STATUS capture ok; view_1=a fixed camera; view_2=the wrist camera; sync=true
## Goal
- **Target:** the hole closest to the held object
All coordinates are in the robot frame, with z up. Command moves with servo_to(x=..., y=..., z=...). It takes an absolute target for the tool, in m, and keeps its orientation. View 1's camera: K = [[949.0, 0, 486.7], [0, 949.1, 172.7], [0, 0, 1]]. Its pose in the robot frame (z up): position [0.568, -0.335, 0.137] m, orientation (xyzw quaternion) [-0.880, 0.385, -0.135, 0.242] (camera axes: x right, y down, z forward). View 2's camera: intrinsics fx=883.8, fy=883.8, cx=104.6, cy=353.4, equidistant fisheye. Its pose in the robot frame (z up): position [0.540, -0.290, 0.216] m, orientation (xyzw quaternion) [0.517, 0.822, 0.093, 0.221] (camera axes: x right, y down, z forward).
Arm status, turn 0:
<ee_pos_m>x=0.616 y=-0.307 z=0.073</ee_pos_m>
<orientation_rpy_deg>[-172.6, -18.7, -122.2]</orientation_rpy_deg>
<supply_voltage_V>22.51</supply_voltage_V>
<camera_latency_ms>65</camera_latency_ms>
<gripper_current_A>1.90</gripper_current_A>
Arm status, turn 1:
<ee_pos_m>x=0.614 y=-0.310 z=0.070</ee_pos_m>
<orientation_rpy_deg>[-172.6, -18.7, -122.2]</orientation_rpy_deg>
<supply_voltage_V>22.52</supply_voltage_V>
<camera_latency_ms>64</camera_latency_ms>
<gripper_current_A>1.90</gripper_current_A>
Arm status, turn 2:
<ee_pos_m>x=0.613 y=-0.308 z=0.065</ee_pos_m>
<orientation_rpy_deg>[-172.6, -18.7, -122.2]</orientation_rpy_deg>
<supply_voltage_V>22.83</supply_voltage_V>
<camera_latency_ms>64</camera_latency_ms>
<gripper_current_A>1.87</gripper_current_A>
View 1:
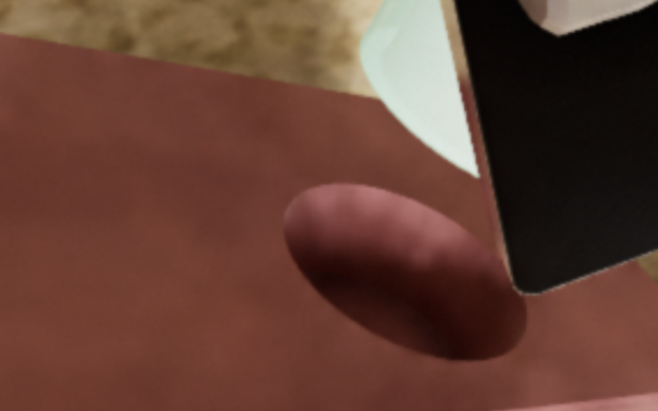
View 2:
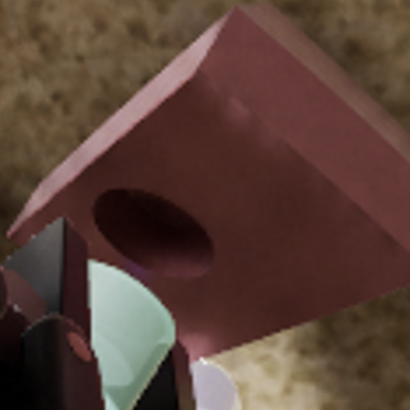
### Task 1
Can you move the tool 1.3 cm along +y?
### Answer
servo_to(x=0.613, y=-0.295, z=0.065)
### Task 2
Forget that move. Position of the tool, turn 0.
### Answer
x=0.616 y=-0.307 z=0.073
